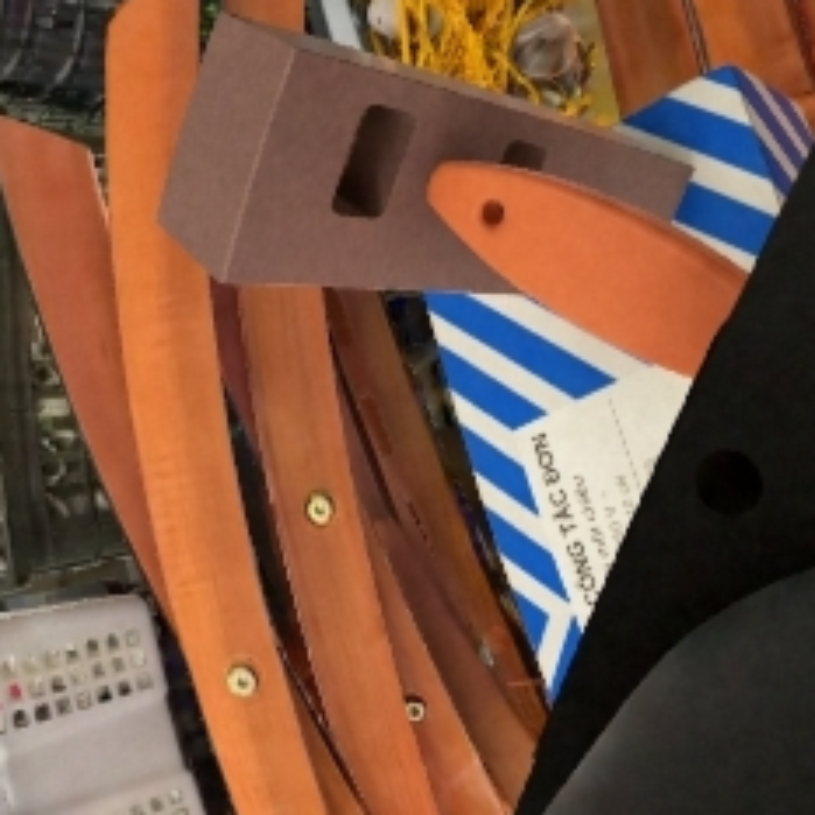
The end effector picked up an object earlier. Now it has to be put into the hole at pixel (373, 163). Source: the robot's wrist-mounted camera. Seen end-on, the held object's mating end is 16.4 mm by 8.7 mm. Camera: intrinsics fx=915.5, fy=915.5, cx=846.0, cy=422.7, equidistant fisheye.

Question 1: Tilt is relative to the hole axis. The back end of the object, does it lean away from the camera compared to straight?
Yes
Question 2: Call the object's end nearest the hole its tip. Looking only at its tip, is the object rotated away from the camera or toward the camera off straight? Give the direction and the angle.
Toward the camera, 15°
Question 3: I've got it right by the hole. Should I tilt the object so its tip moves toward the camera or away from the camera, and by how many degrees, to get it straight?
Tip away from the camera, 15°
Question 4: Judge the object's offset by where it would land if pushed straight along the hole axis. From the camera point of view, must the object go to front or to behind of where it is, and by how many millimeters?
To front, 13.7 mm
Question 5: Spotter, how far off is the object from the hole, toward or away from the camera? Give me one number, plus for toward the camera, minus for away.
-13.7 mm
